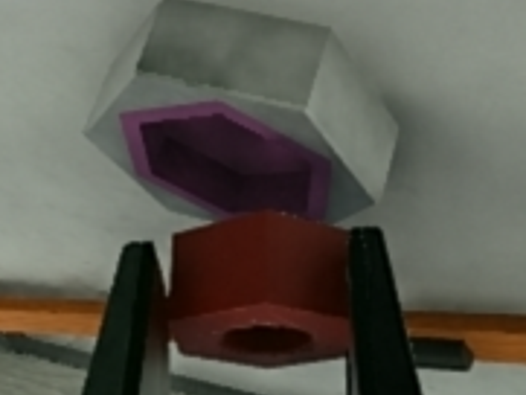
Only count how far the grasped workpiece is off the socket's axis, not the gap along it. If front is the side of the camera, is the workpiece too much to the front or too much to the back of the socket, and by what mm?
Too much to the front, 6 mm.
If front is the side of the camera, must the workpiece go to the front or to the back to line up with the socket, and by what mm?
To the back, 6 mm.
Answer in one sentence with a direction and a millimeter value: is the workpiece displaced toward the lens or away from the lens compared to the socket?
It is displaced 6 mm toward the lens.
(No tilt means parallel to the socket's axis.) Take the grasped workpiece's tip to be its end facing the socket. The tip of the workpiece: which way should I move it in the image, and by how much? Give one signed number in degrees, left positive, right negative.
-15°
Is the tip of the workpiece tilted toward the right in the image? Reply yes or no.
no
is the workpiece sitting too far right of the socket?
yes
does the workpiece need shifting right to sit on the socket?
no
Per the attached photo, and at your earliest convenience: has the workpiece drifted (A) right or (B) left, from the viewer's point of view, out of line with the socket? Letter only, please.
A
